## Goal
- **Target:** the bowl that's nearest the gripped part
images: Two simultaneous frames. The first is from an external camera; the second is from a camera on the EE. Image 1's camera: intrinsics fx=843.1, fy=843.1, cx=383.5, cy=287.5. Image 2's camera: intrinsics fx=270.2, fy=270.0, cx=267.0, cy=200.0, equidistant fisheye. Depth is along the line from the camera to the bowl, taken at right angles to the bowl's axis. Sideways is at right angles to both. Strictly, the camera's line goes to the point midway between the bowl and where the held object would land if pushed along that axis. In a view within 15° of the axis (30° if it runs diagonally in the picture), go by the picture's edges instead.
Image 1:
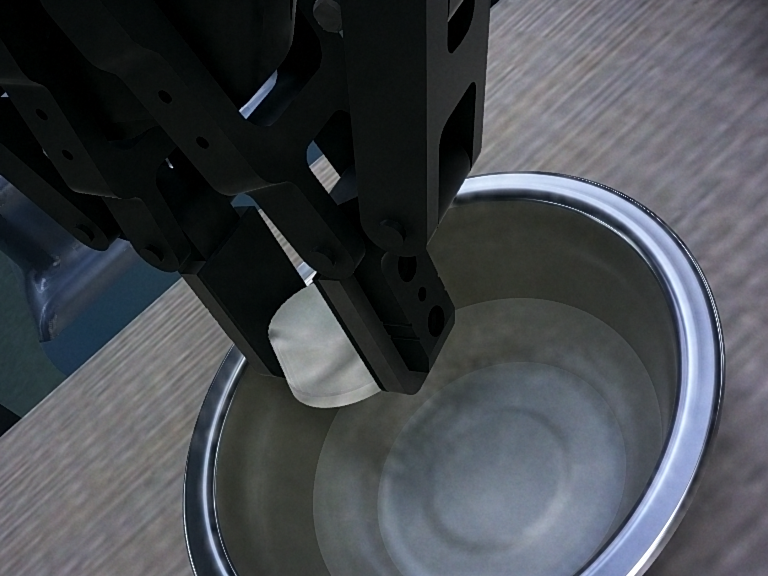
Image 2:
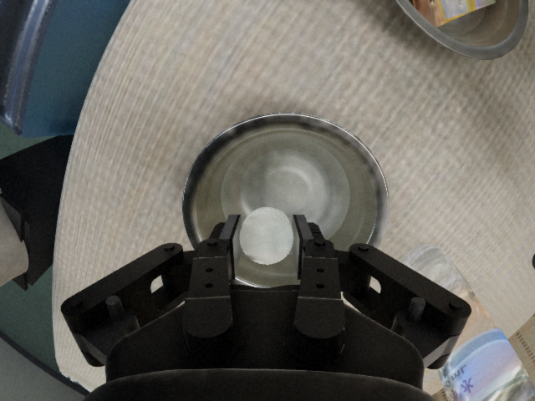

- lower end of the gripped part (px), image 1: [351, 363]
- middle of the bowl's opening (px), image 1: [416, 386]
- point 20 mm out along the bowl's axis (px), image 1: [374, 339]
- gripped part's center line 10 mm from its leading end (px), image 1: [337, 329]
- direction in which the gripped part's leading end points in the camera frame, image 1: [0.32, 0.82, 0.48]
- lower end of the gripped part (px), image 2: [266, 232]
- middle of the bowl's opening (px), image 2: [286, 222]
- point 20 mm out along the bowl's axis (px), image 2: [287, 240]
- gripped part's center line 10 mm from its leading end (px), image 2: [266, 236]
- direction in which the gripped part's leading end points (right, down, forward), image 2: [0.02, -0.11, 0.99]
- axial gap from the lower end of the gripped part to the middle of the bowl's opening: 10.4 mm
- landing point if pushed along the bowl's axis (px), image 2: [267, 223]
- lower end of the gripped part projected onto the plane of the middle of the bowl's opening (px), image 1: [373, 386]
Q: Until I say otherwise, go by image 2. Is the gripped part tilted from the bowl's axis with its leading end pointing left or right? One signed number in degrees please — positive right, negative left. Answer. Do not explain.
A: -1.1
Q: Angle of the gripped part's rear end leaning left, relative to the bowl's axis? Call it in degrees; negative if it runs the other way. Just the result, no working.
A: -1.1
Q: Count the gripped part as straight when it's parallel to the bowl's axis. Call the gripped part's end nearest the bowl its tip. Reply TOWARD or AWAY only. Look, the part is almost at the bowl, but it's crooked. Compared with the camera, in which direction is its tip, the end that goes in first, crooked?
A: AWAY
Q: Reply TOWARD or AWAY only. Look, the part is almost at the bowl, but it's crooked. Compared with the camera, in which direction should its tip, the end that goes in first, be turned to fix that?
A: TOWARD
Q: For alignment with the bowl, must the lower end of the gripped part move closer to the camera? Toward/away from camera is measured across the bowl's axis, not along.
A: yes
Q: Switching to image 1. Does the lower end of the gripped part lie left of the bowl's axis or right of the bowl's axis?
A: left
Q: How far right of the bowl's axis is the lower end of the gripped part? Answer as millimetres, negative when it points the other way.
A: -7.4
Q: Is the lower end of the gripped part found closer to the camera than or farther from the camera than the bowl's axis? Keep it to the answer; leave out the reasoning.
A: farther
